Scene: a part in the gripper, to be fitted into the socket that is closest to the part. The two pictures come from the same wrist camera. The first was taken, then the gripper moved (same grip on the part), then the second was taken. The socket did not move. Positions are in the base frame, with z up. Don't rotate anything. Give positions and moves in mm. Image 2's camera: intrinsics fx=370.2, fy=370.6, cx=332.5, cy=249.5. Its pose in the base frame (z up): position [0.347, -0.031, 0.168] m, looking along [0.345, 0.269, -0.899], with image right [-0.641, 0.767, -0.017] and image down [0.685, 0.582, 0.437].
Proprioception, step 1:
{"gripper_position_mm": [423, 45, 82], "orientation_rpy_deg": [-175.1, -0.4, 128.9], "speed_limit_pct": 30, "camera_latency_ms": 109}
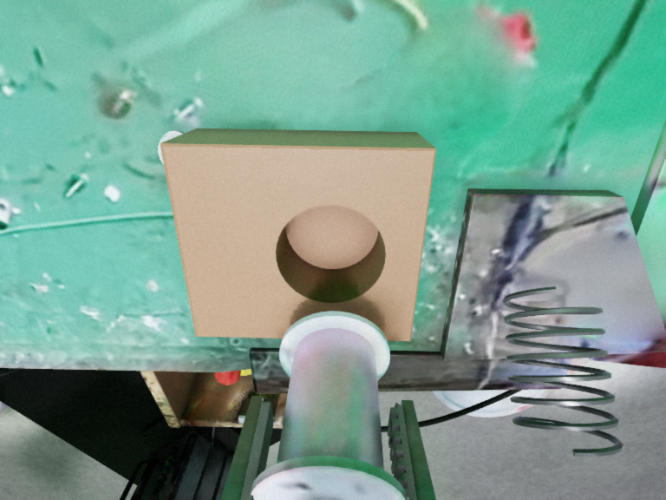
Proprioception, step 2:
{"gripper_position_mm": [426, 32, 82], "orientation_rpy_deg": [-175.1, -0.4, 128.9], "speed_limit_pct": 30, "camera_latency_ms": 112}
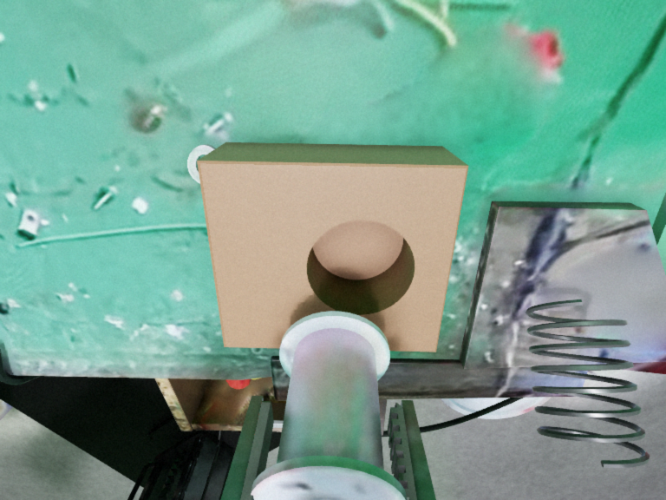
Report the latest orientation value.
[-175.1, -0.4, 128.9]
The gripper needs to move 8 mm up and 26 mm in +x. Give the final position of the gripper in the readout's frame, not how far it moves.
[452, 32, 90]
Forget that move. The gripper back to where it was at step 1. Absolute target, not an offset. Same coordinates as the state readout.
[423, 45, 82]
